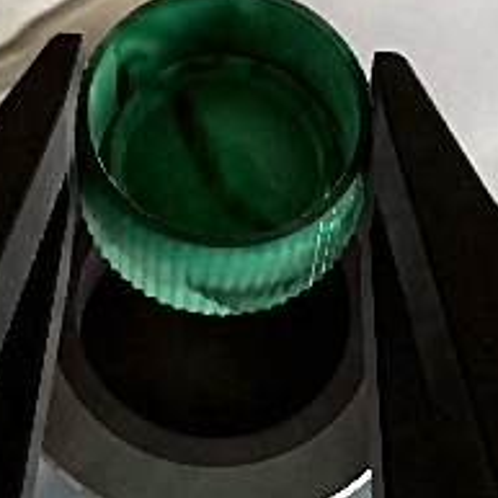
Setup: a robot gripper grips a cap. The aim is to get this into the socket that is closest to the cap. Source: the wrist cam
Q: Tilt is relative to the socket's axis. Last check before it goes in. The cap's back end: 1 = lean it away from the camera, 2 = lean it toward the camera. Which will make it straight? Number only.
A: 1

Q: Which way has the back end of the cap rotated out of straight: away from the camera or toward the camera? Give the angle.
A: Toward the camera, 5°

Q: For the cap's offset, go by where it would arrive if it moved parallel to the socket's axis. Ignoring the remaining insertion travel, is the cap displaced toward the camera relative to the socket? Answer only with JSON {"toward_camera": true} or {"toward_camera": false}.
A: {"toward_camera": false}

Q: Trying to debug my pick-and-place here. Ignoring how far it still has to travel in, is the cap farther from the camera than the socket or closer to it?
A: Farther

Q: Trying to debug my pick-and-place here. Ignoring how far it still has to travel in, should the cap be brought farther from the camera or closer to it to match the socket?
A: Closer
